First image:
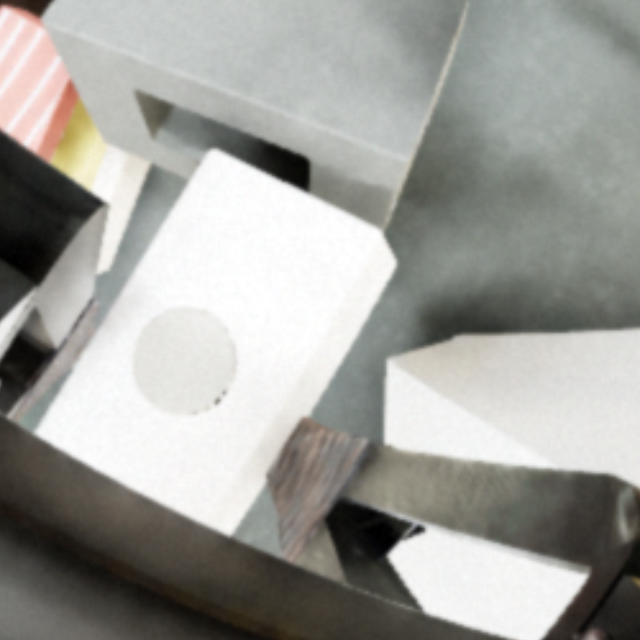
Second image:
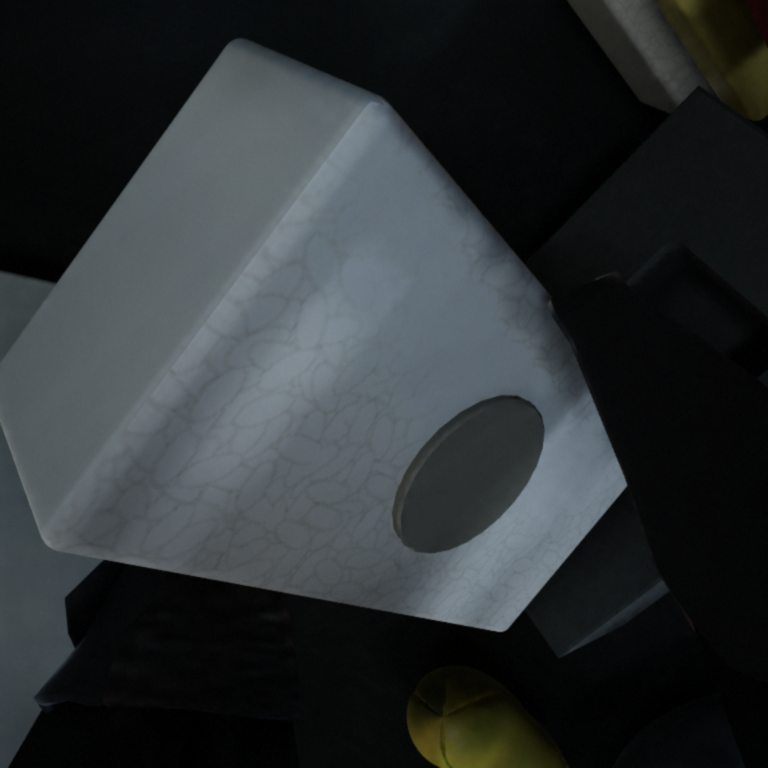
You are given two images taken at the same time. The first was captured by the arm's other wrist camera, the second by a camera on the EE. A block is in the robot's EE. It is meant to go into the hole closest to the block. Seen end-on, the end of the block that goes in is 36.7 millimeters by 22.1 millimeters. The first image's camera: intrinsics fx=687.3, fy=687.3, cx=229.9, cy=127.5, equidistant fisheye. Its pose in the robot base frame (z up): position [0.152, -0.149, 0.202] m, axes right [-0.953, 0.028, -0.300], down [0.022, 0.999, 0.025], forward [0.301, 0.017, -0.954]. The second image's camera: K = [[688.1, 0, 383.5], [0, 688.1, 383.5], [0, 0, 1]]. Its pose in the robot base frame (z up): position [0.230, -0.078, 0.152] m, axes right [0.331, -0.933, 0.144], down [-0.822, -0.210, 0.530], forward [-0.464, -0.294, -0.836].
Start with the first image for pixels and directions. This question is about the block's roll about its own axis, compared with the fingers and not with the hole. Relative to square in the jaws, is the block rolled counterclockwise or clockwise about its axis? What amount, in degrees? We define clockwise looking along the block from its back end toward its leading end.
Counterclockwise, 34°
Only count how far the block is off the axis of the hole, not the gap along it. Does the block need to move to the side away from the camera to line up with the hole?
Yes
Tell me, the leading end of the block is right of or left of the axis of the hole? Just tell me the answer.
Right
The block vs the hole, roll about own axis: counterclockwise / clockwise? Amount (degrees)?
Counterclockwise, 13°
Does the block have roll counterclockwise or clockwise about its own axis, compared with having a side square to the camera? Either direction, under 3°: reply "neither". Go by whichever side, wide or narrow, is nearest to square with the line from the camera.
Counterclockwise
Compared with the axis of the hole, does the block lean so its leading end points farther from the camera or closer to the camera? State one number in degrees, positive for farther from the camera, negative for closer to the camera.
-11
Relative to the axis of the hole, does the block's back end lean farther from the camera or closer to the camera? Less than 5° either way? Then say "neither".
Farther
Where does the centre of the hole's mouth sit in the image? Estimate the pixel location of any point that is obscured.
(223, 149)
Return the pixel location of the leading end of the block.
(307, 204)
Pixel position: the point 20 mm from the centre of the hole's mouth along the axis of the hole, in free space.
(176, 233)
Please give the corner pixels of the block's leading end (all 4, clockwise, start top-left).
(209, 143), (384, 229), (400, 261), (248, 184)
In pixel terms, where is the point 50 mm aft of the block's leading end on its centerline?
(167, 433)
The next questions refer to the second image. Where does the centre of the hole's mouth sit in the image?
(629, 379)
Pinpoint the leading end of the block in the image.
(532, 490)
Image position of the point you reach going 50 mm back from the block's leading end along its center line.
(324, 367)
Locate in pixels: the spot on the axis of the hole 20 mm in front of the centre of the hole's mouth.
(587, 354)
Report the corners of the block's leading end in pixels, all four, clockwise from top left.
(556, 358), (673, 436), (505, 637), (413, 535)
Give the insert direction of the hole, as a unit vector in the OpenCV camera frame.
[0.55, 0.15, 0.82]
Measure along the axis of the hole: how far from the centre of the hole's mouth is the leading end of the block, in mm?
5.7 mm
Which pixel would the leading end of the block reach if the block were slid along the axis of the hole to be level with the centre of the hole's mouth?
(546, 491)
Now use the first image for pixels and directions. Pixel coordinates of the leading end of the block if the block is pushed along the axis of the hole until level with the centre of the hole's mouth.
(319, 178)
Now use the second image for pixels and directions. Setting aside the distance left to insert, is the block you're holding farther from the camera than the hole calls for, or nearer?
Farther
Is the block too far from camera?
Yes
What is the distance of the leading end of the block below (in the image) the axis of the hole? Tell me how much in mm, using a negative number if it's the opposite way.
20.0
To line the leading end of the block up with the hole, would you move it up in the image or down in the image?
Up
